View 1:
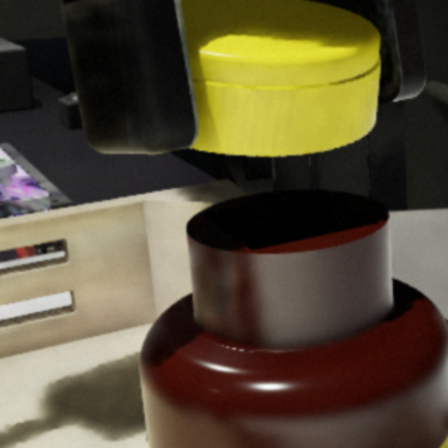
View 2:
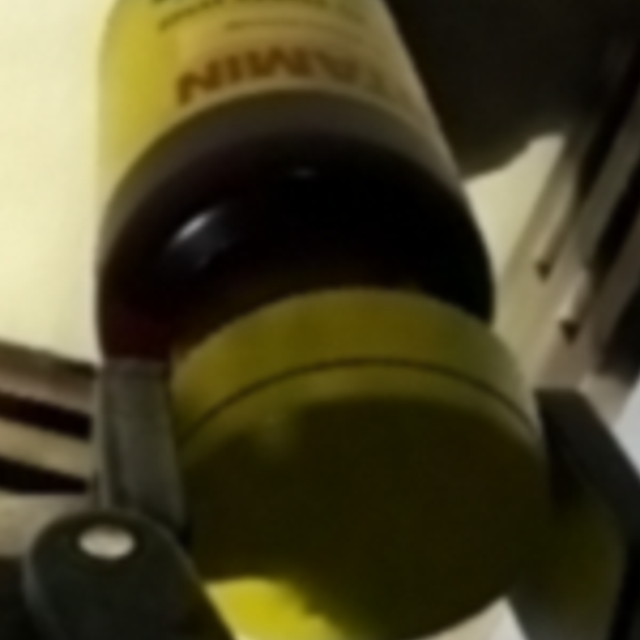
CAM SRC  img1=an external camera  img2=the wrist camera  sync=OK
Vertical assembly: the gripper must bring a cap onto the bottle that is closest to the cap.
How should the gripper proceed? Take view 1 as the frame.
Tilt the cap's rear end 7° left and 8° to the far side, pivoting on its leading end. Shift the cap 4.6 mm right and 6.9 mm to the near side. Then push it straight on.
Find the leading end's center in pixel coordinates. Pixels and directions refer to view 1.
[250, 109]
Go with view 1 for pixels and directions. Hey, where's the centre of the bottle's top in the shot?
[288, 218]
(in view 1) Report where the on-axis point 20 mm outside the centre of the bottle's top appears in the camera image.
[279, 93]
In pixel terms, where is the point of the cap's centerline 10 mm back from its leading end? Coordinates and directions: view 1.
[253, 48]
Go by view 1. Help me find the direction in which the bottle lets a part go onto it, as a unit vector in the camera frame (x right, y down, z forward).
[0.05, 0.96, 0.27]
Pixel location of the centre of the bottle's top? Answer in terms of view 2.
[314, 411]
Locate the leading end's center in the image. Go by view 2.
[343, 433]
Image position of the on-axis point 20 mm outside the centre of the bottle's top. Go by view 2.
[333, 517]
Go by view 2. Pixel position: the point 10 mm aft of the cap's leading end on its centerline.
[353, 505]
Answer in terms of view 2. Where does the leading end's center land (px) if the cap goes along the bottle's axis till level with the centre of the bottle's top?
[326, 349]
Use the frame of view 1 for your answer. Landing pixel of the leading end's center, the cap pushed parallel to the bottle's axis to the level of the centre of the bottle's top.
[258, 207]
